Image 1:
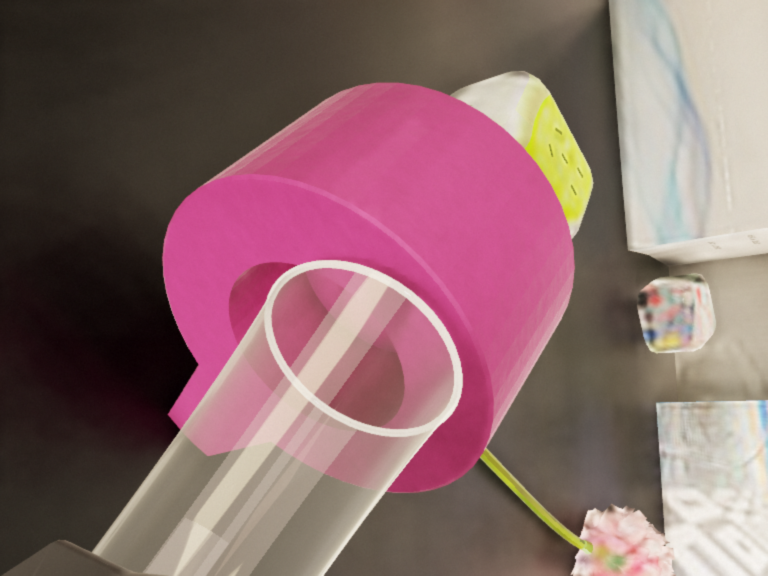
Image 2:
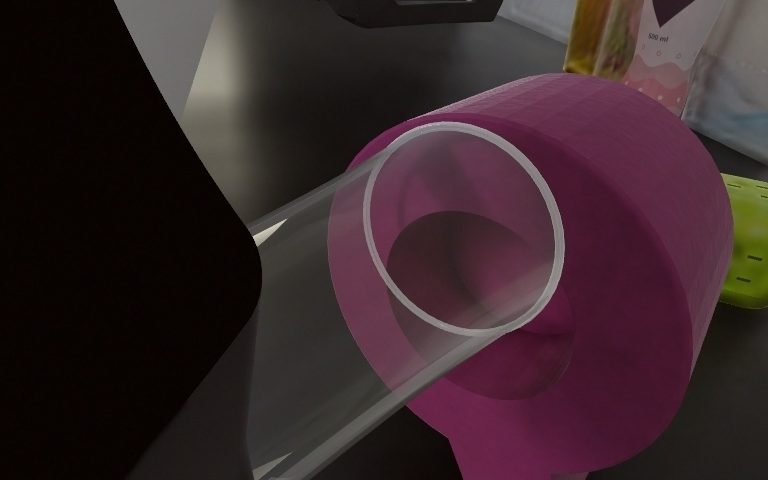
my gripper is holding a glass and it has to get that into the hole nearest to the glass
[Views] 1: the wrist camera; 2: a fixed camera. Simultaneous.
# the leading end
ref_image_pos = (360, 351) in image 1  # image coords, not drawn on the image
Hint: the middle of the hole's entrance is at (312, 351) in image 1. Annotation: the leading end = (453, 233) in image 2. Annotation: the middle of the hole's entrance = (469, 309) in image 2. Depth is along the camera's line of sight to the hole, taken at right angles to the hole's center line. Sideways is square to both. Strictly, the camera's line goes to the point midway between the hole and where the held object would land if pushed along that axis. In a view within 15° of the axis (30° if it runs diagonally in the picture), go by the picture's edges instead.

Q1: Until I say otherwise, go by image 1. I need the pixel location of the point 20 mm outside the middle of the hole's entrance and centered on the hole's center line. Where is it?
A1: (264, 403)

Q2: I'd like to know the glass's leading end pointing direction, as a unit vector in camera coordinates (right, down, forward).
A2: [0.42, -0.55, 0.72]

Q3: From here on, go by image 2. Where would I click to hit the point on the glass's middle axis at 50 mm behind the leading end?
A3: (286, 340)

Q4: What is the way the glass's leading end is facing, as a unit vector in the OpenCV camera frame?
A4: [0.58, -0.31, 0.75]

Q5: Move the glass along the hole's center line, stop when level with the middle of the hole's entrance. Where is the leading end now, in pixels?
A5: (471, 221)

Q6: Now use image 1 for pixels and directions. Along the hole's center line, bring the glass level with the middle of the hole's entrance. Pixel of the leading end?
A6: (377, 331)

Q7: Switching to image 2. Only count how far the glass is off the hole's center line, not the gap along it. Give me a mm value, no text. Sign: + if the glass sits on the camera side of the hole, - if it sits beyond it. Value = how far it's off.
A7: 17.9

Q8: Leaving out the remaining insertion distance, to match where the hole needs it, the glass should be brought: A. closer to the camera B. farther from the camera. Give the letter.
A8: B

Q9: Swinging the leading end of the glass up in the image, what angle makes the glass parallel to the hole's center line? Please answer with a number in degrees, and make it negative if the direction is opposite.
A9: 1

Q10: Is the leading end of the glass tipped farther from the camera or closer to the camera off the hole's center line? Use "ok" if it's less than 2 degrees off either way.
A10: farther

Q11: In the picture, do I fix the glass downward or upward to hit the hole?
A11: Fix it downward in the picture.

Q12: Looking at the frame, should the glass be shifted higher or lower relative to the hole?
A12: Lower
